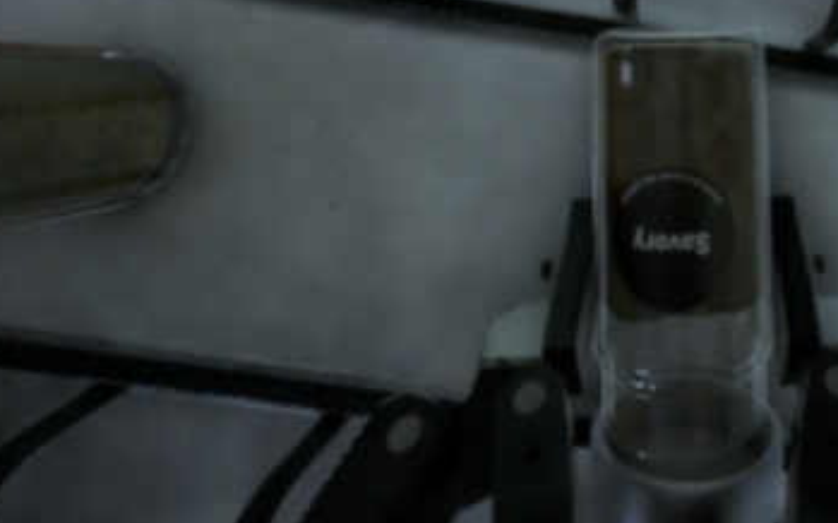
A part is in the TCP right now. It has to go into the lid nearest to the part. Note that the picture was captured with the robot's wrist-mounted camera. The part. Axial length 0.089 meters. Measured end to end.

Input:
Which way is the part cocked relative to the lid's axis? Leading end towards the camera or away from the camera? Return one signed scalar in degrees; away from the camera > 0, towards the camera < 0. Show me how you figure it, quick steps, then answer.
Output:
If it were straight, the part would be seen about 63° from end-on
It's seen about 60° from end-on
Its back end leans 63 - 60 = 3° towards the camera, so its leading end points away from the camera
=> 3
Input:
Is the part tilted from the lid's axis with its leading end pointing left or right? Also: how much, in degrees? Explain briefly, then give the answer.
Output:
Leading end at [685, 403]
50 mm back along its center line: [682, 188]
If it were straight, that would be at [694, 186]
The difference has a component of 11.7 px left
At about 3.97 px/mm, that's 11.7 / 3.97 = 2.9 mm
Its back end leans asin(2.9 / 50) = 3° that way, so its leading end points right
=> Right, 3°
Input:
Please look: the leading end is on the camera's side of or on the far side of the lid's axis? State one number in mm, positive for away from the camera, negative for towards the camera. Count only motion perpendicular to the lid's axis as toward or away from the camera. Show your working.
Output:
Leading end at [685, 403], lid at [688, 421]
Gap along the axis ≈ 2.9 mm
Pushed straight in, it lands at [684, 417]
Its miss has a component of 4.2 px away from the camera
Scale that way ≈ 2.53 px/mm
Offset = 4.2 / 2.53 = 1.7 mm
=> 1.7
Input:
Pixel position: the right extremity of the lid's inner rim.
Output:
[772, 423]
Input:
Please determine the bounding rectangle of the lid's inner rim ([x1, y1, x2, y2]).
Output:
[602, 377, 771, 480]
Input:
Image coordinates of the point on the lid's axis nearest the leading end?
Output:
[688, 407]
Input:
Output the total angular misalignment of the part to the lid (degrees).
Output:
4°
